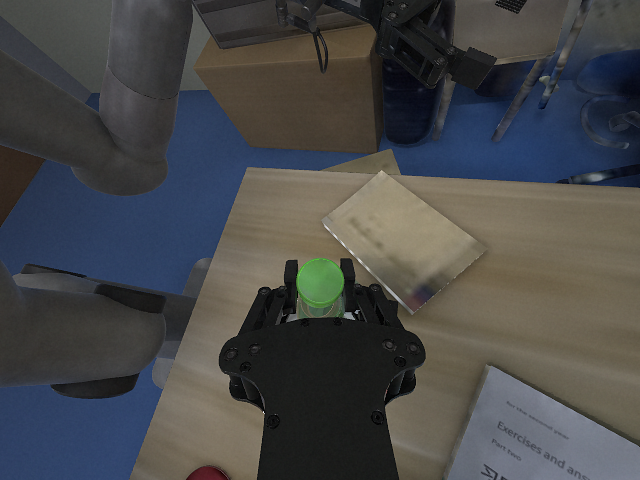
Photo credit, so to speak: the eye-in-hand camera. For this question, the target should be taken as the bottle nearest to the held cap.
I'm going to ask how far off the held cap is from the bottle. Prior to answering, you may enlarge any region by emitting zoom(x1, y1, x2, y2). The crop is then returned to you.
zoom(260, 230, 380, 350)
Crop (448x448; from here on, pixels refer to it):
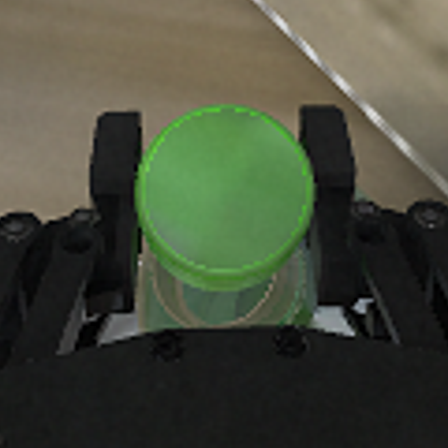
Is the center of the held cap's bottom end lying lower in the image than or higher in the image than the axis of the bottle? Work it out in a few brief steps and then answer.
Leading end at (223, 206), bottle at (215, 262)
Gap along the axis ≈ 4.7 mm
Pushed straight on, it lands at (229, 210)
Its miss has a component of 51.1 px up in the image
Scale that way ≈ 5.5 px/mm
Offset = 51.1 / 5.5 = 9.3 mm
So: higher
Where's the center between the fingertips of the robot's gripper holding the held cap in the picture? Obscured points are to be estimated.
(221, 158)
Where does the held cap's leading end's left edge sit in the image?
(139, 206)
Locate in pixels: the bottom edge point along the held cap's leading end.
(223, 292)
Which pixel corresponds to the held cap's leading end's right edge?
(306, 205)
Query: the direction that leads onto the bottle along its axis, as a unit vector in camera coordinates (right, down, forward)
[0.25, 0.35, 0.90]
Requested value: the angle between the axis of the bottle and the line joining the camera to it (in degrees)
17 degrees
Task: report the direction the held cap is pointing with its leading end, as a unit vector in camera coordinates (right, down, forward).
[0.00, 0.35, 0.94]
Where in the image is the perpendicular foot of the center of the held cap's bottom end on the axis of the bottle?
(208, 258)
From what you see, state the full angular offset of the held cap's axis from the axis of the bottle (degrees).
15 degrees
